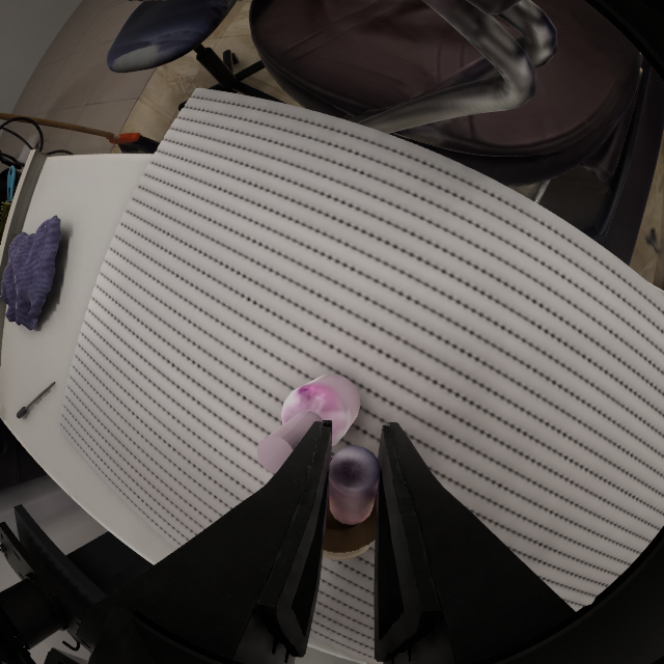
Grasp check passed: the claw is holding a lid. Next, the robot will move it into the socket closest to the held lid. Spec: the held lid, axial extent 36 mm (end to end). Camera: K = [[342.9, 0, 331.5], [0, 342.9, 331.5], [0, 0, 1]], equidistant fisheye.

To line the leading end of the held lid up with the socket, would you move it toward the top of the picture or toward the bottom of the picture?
up
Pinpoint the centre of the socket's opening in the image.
[339, 502]
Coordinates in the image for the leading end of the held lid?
[351, 504]
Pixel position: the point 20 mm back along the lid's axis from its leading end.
[352, 487]
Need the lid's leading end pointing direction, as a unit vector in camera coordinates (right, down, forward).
[0.02, 0.70, 0.71]
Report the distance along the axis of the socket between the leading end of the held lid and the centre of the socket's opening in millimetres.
Can't tell exactly when looking along the axis: probably 0 to 3 mm. A look from the side would help.
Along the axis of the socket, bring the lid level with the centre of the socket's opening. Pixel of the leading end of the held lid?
[351, 505]
